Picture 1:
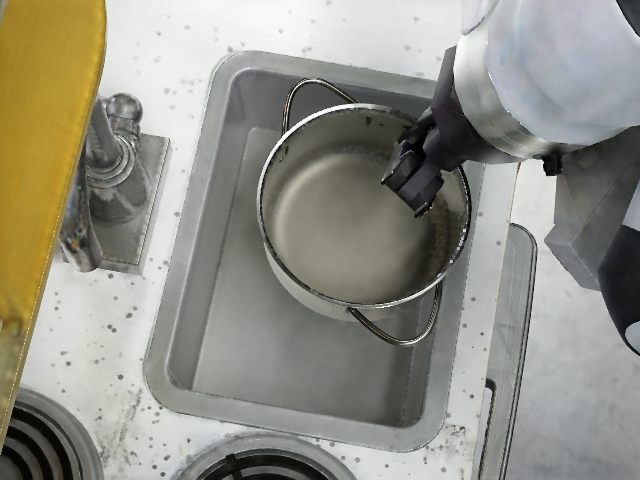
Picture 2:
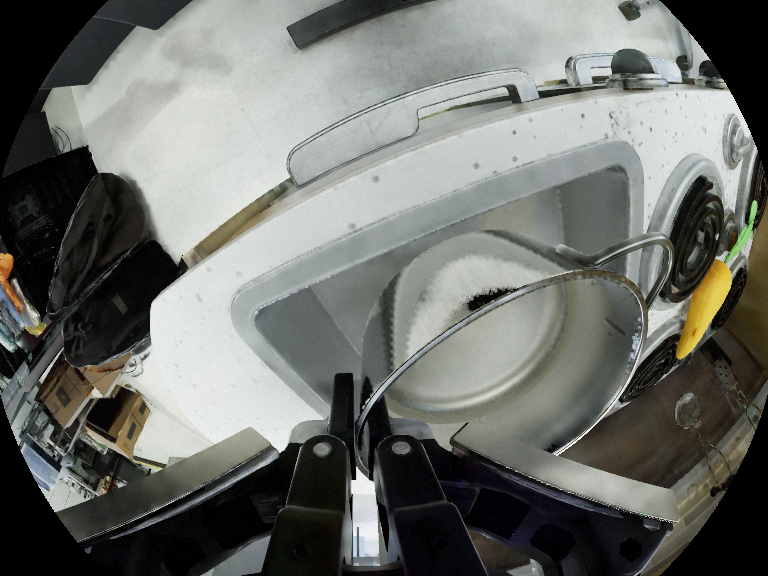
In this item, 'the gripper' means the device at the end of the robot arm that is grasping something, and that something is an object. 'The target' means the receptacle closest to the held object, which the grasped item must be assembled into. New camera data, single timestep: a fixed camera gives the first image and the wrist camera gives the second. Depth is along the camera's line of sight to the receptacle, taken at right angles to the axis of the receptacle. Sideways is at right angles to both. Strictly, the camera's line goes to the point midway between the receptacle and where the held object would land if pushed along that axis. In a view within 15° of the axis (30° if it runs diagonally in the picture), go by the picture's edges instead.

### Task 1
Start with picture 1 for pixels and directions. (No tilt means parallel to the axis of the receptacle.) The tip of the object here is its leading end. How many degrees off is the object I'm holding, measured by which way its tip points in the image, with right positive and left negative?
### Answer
-3°
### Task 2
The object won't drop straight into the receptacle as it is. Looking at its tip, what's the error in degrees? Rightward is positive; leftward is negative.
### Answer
-3°
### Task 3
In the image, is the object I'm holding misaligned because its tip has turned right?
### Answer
No
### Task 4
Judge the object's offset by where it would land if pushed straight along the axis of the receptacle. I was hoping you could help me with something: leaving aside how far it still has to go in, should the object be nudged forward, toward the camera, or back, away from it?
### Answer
forward
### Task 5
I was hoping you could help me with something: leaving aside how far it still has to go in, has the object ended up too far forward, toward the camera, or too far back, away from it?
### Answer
back
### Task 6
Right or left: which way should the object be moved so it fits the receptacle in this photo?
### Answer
left
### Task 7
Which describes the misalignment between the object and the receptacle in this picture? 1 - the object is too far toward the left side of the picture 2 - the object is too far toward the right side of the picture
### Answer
2
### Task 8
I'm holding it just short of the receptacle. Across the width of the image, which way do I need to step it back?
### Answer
To the left.
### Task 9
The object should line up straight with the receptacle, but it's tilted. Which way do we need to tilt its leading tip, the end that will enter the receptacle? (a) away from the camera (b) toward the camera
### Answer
b
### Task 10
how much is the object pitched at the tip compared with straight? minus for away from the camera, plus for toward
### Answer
-5°
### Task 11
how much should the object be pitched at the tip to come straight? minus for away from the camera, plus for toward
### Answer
+5°
